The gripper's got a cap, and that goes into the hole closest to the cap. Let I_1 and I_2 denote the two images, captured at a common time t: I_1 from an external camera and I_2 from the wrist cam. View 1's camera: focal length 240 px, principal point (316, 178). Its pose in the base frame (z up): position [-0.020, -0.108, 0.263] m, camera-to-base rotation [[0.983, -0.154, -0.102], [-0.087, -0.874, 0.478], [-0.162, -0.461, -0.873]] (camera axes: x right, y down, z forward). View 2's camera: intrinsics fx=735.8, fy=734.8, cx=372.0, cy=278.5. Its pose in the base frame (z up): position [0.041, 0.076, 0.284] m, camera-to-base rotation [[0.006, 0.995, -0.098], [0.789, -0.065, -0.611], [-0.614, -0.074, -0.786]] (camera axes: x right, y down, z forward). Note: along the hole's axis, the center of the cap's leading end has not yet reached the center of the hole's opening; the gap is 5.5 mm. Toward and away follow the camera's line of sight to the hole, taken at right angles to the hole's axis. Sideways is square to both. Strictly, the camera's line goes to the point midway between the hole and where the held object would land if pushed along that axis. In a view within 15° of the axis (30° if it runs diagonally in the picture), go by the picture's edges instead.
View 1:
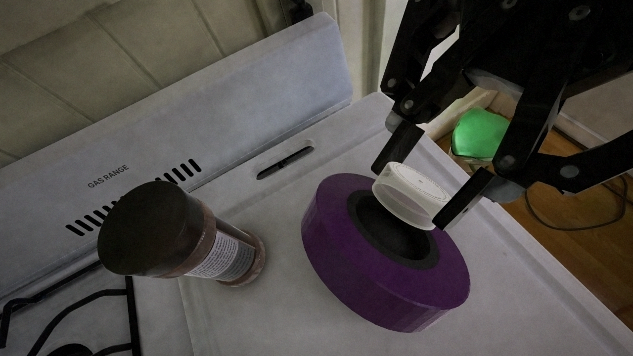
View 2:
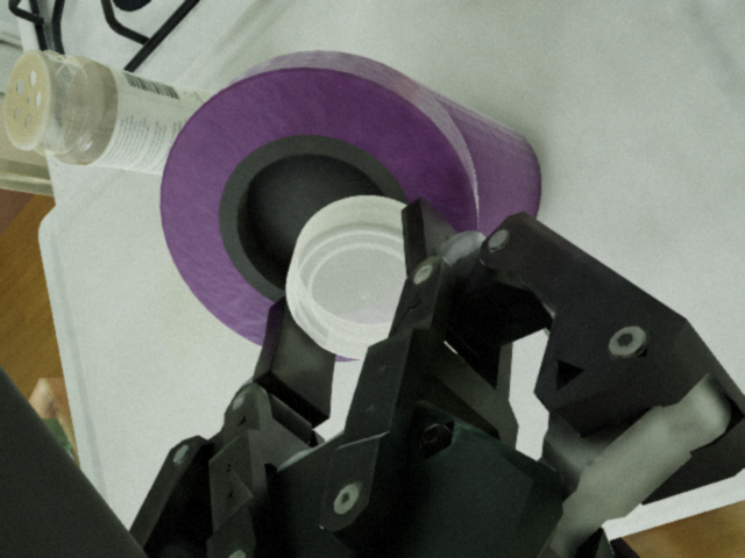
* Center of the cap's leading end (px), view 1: (402, 204)
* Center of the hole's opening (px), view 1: (392, 224)
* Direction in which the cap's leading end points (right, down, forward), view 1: [-0.43, 0.80, 0.43]
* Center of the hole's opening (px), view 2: (315, 230)
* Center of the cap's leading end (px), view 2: (368, 264)
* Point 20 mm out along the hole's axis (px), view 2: (301, 262)
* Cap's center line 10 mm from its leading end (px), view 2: (367, 281)
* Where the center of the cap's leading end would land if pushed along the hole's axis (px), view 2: (371, 255)
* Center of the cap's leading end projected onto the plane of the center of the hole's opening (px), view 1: (397, 210)
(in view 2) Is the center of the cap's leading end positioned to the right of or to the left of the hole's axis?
Right
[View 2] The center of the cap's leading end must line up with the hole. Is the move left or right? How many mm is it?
18.0 mm left
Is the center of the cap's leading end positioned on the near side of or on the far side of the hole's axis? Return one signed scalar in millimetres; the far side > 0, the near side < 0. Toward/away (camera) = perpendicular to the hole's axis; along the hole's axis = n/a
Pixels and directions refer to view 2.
1.6
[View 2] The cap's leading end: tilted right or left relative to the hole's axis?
Left
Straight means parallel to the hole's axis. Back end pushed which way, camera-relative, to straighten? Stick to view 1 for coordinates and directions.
Toward the camera.
